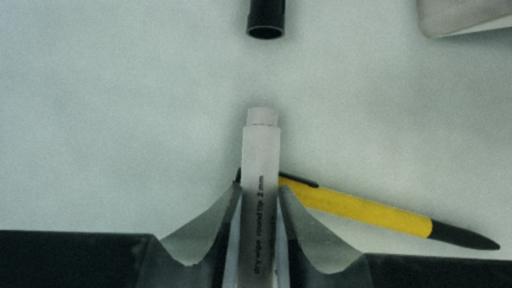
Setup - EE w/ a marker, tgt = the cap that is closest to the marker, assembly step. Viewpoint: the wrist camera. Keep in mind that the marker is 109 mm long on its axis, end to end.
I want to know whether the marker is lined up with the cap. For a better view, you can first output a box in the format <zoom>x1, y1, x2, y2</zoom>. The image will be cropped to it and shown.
<zoom>150, 20, 370, 240</zoom>
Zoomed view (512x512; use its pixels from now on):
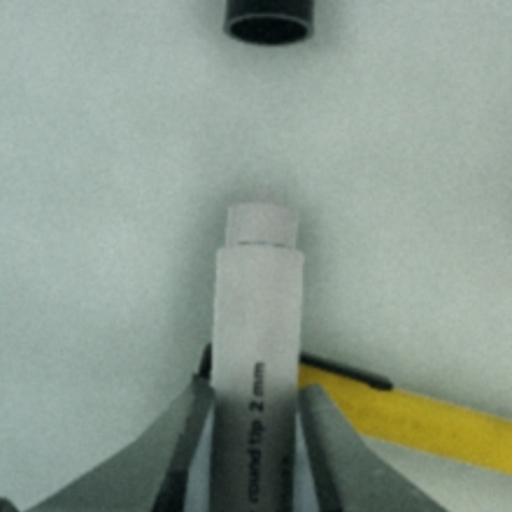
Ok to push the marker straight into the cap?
No. Tilt the marker's back end 6 deg further from the camera, pivoting on its leading end. Shift the marker 5 mm nearer to the camera. Then slide it straight in.
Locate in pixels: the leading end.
(265, 183)
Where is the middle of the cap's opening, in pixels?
(268, 30)
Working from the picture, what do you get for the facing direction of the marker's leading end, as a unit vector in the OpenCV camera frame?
[0.05, -0.99, 0.13]
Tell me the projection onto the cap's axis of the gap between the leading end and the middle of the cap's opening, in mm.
27 mm
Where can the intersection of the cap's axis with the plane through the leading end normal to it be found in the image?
(263, 178)
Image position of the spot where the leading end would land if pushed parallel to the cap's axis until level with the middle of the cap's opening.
(271, 39)
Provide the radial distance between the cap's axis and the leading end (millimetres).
5 mm
